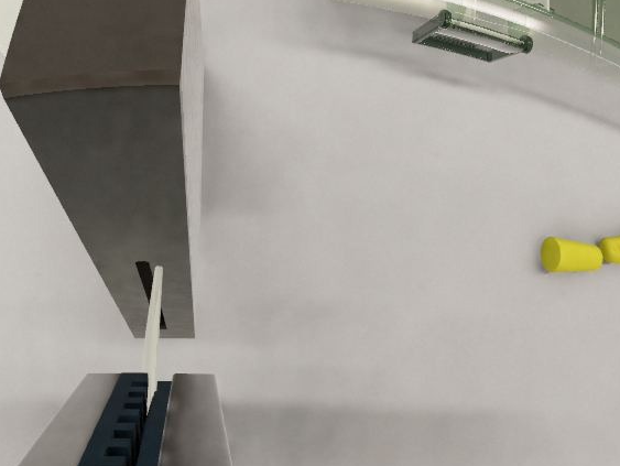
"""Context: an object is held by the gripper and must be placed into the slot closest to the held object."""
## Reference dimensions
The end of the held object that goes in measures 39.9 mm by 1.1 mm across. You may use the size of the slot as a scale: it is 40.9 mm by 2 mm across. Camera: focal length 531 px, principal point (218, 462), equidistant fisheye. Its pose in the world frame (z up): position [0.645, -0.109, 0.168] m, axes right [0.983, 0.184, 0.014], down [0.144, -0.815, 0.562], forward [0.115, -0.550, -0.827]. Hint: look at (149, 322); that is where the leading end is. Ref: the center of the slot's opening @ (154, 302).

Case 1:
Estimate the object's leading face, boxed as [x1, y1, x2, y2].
[142, 265, 161, 360]
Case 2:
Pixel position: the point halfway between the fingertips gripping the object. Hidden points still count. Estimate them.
(150, 453)
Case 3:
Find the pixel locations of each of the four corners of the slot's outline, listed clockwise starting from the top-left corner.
(134, 261), (148, 261), (167, 329), (157, 329)
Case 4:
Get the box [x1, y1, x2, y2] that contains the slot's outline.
[134, 261, 167, 329]
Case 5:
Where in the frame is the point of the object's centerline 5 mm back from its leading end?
(148, 349)
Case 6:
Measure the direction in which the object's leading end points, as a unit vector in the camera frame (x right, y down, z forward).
[0.01, -0.99, 0.15]
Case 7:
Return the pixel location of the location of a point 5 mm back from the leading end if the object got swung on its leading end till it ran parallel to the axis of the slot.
(148, 350)
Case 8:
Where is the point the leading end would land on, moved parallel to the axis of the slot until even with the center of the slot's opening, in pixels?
(151, 294)
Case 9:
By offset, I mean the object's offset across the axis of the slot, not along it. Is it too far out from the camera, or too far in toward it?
Too far in toward the camera, 4.4 mm.
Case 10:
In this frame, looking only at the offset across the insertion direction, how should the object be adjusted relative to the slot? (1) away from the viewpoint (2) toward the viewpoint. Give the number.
1
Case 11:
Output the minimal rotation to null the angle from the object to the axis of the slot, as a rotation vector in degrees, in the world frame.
[9, 1, 0]
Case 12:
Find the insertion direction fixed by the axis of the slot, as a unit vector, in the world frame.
[-0.13, 0.82, -0.56]
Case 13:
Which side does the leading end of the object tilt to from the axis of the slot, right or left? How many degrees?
1.1 degrees right
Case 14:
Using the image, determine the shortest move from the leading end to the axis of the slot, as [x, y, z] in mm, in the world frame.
[0.5, -2.5, -3.7]
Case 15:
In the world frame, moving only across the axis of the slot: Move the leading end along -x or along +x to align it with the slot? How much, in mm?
0.5 mm +x
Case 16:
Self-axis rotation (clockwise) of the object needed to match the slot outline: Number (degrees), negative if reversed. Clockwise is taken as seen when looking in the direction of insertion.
-8.8
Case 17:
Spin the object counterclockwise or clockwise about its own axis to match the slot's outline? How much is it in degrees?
8.8 degrees counterclockwise
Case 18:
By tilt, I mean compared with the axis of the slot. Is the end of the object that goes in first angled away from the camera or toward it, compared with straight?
away
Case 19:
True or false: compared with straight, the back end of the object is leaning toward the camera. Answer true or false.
true
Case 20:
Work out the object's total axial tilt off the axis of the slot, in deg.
8.8
